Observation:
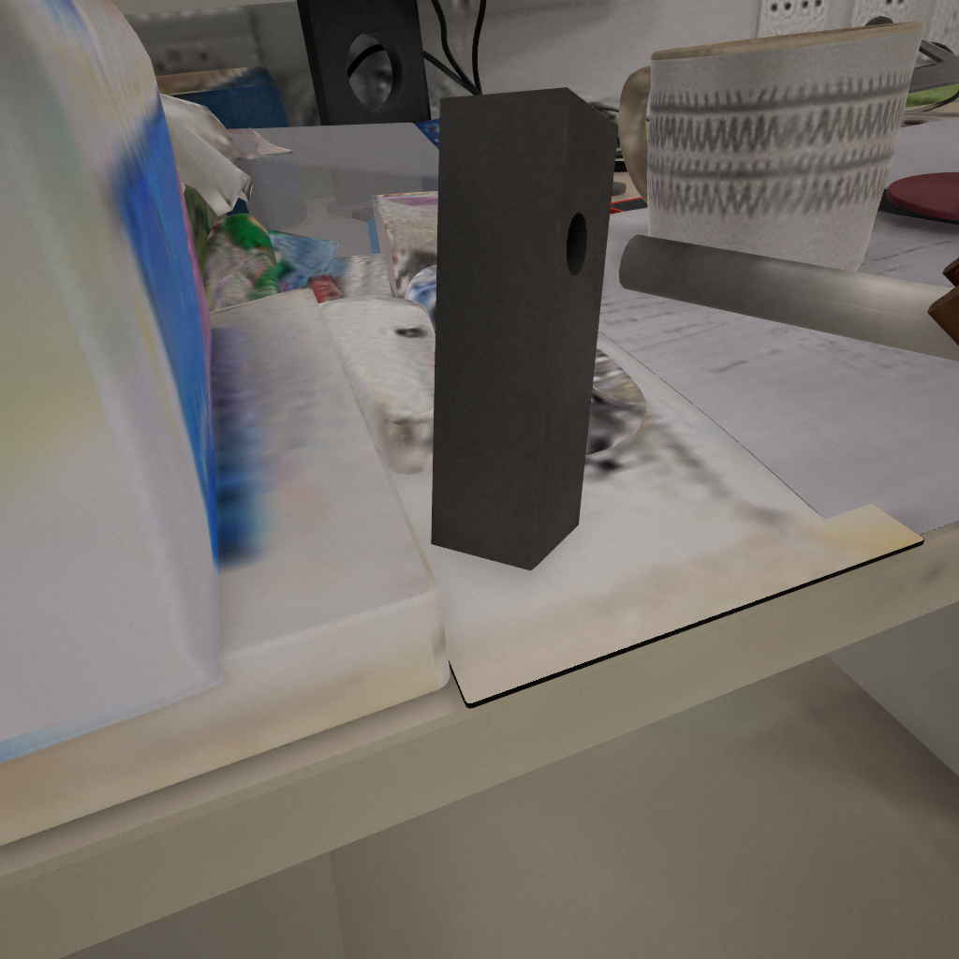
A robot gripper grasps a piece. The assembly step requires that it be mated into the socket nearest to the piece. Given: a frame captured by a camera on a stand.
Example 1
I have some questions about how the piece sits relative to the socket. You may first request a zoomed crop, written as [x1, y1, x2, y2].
[520, 40, 930, 450]
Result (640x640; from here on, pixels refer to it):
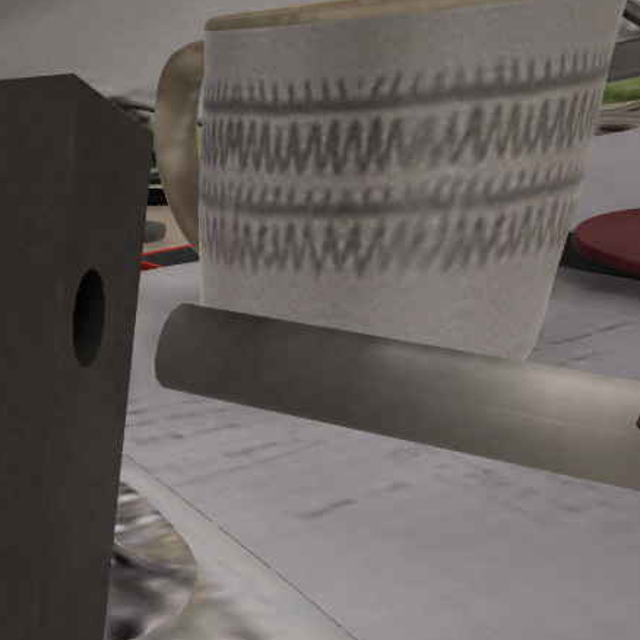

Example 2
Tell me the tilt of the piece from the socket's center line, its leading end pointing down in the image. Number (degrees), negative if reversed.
-8

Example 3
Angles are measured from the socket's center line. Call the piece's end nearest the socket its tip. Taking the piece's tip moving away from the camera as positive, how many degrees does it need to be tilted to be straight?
-6°

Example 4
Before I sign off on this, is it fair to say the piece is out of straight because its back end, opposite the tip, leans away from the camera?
No

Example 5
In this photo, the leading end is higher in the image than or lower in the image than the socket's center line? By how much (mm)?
lower, 2 mm
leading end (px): (169, 344)
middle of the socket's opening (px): (89, 318)
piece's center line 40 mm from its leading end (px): (577, 424)
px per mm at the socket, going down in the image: 9.5
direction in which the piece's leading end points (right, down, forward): [-0.82, -0.34, 0.46]

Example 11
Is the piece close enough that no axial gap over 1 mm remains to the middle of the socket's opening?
no
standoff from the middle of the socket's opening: 10 mm
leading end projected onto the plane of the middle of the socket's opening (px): (87, 341)
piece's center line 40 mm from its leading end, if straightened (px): (596, 360)
